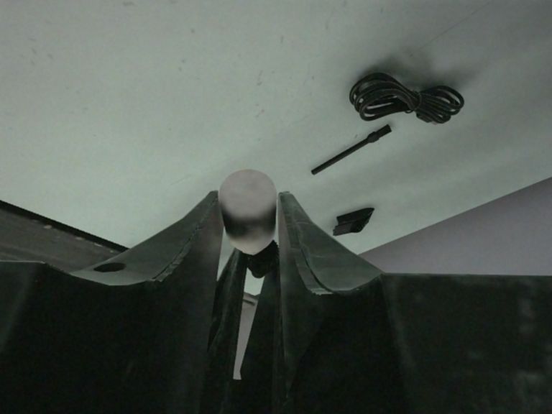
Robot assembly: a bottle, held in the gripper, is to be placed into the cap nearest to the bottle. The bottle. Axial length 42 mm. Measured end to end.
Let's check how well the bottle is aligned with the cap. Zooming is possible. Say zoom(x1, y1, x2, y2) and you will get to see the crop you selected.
zoom(190, 170, 310, 290)
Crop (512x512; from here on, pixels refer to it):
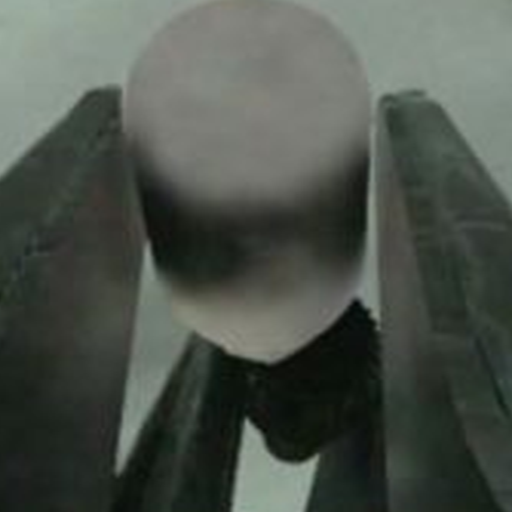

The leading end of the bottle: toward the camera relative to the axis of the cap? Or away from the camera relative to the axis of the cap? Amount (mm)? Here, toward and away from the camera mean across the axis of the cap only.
Toward, 3 mm

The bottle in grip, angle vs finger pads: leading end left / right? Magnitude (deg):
Right, 1.1°

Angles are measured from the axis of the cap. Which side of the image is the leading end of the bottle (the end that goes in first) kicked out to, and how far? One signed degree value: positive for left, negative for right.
-5.1°

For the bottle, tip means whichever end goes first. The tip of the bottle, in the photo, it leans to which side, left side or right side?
right

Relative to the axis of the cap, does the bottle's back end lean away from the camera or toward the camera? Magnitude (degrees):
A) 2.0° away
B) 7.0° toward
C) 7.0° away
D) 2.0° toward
B

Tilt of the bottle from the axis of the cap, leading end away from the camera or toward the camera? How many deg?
Away, 7.0°
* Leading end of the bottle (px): (264, 308)
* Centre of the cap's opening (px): (311, 338)
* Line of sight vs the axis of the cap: 30.1°
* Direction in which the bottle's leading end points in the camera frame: [-0.02, 0.50, 0.87]
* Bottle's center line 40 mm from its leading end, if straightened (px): (300, 54)
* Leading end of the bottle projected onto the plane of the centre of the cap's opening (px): (258, 353)
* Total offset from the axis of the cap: 6 mm
